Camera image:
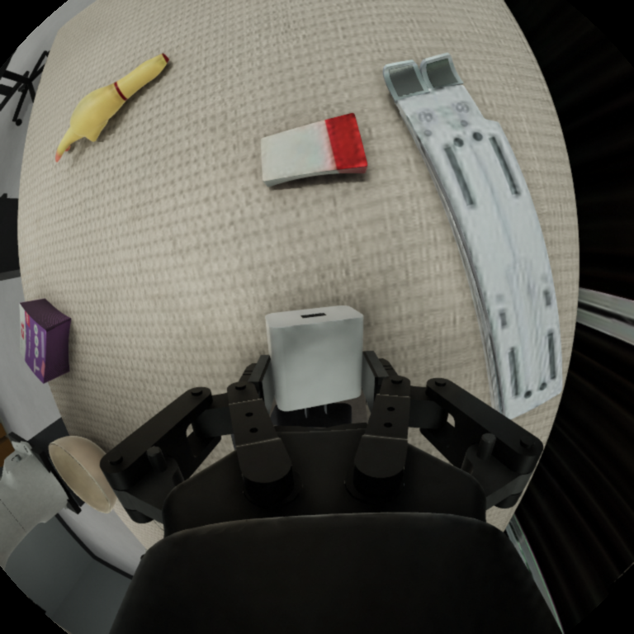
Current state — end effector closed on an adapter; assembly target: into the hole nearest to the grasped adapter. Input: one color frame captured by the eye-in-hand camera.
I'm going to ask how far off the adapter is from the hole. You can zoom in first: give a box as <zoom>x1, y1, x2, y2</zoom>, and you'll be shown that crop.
<zoom>240, 300, 410, 470</zoom>
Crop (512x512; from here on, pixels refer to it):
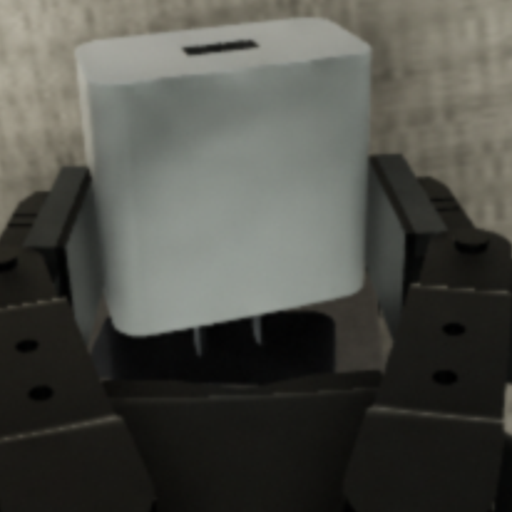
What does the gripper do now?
Swing the adapter's tail end 3.8° away from the camera, pivoting on its leading end. Twist it 21.8° clockwise, as seen from its tail end. Shift the adapter 3.5 mm left and 2.5 mm away from the camera. Then guide it straight in.
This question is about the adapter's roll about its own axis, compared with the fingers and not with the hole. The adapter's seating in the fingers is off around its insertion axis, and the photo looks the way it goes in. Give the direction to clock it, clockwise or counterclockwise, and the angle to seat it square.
clockwise, 15.2°
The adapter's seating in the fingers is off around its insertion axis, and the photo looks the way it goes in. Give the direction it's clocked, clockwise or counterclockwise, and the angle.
counterclockwise, 15.2°
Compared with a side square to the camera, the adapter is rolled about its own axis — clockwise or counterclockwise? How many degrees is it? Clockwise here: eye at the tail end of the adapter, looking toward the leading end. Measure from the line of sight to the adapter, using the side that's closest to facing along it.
counterclockwise, 14.8°
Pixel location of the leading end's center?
[231, 347]
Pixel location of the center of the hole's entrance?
[213, 344]
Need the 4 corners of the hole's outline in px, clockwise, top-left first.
[110, 307], [335, 311], [336, 384], [79, 377]
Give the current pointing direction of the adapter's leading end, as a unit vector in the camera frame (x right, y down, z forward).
[0.03, 0.96, 0.29]
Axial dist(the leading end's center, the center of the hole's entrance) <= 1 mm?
yes
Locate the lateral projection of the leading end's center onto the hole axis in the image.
[213, 342]
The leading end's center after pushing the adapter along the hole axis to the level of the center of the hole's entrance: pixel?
[231, 350]
